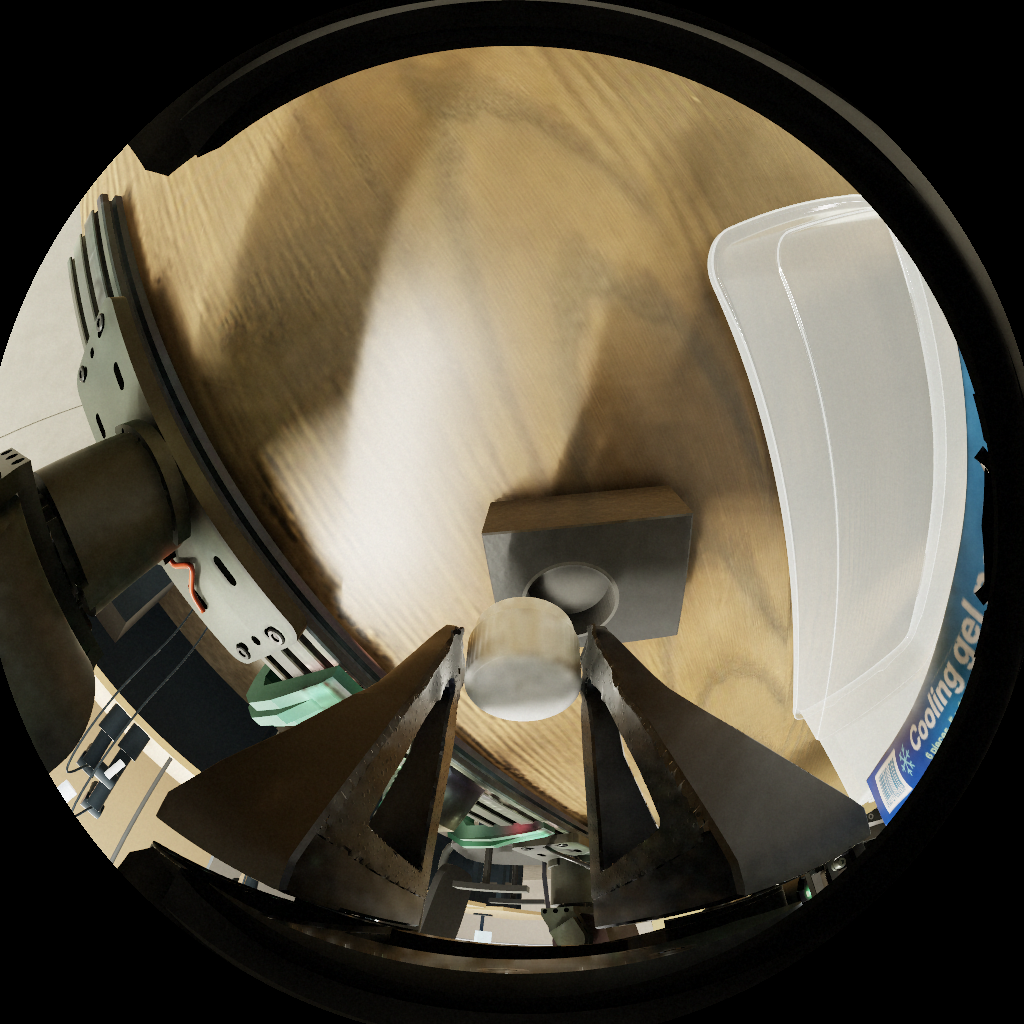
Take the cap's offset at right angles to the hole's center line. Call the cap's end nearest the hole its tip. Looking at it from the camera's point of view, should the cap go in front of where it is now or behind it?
behind

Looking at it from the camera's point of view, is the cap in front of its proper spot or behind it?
front

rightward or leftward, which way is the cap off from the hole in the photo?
leftward
